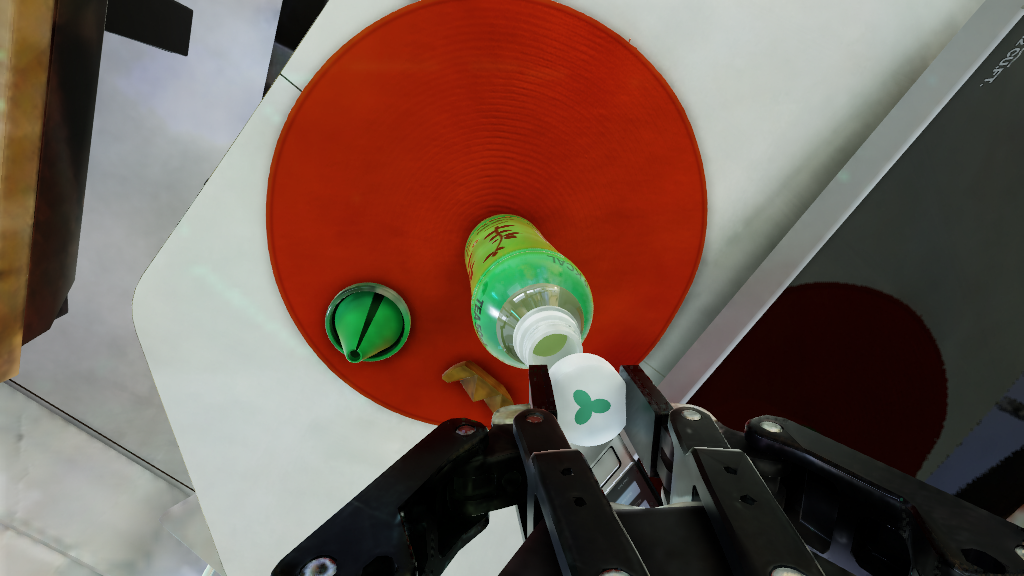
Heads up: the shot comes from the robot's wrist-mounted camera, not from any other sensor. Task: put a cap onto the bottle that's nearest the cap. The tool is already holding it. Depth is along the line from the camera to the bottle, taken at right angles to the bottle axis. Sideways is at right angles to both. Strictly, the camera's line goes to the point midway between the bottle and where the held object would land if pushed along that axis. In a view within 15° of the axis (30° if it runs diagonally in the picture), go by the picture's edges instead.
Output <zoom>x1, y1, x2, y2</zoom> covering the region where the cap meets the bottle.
<zoom>480, 290, 650, 460</zoom>
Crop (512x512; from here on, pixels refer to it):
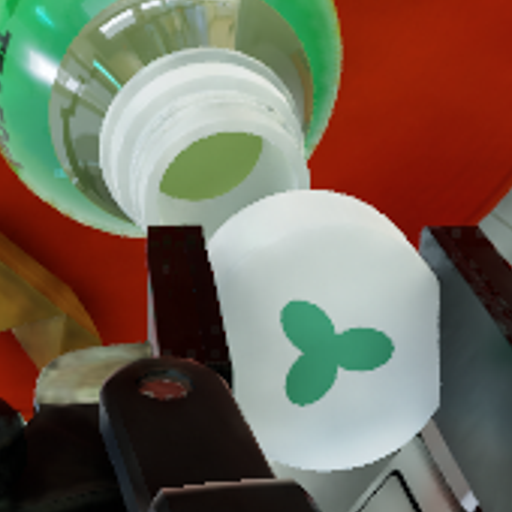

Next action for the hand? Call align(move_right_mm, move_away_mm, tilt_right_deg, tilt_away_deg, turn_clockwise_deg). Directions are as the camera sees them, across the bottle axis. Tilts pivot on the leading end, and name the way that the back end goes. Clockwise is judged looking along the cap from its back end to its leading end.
align(-2.9, -3.0, 1, 13, 0)

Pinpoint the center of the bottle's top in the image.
[227, 198]

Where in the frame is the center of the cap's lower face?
[305, 303]

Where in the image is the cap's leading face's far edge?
[357, 405]

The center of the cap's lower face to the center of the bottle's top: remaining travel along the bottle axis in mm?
28 mm

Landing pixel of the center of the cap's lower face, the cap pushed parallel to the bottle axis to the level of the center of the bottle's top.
[253, 205]

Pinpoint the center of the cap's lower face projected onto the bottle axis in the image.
[276, 295]

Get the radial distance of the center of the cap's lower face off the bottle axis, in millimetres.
4 mm

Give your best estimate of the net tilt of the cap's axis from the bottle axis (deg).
13.3°
